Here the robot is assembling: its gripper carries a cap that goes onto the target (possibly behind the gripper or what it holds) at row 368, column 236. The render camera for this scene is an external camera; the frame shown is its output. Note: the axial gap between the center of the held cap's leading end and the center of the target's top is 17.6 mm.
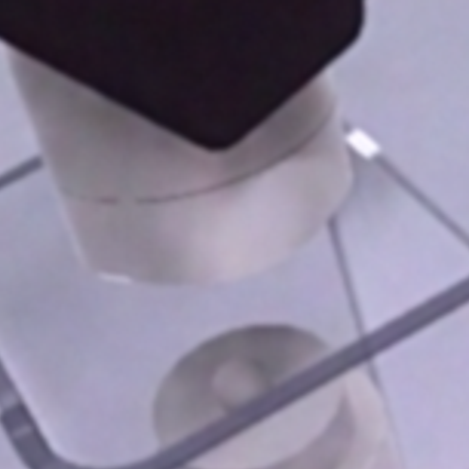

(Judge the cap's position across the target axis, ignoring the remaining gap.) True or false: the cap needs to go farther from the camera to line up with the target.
False
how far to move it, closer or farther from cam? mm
closer, 0.8 mm
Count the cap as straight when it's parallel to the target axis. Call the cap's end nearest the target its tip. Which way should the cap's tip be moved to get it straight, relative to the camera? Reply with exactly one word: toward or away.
away
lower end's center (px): (213, 209)
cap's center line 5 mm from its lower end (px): (198, 157)
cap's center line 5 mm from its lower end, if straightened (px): (197, 163)
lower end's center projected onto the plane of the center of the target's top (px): (265, 351)
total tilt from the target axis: 11°
